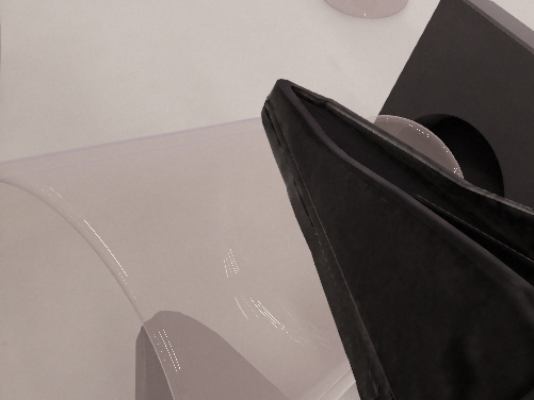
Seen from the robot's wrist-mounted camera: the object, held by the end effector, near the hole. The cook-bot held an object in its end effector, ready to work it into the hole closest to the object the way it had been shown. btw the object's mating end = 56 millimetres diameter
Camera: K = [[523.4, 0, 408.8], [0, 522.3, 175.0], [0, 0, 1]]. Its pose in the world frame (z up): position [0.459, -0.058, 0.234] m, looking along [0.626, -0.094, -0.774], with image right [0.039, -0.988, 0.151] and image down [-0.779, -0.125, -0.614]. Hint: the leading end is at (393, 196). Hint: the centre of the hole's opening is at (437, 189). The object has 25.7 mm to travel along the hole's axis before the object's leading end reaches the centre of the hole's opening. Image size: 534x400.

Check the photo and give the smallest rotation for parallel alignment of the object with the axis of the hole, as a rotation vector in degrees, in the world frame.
[-6, 4, -13]

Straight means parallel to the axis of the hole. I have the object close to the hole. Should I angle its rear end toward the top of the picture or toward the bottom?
Top

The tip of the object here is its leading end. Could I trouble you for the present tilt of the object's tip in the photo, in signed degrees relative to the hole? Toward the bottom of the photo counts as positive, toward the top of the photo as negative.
-10°

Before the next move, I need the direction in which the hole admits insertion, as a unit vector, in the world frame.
[0.56, -0.69, -0.46]

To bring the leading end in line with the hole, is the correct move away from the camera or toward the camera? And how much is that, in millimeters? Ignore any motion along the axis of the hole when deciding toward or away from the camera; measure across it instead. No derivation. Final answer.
away, 0.4 mm

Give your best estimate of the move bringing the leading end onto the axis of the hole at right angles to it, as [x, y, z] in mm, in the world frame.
[0.1, 0.2, -0.3]

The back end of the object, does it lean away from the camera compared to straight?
No

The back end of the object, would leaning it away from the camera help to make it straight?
Yes
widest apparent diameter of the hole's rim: 152 px
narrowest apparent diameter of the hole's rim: 122 px
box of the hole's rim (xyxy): [381, 113, 503, 265]
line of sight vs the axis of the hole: 37 deg
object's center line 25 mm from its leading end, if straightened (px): (338, 204)
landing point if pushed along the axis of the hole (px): (437, 189)
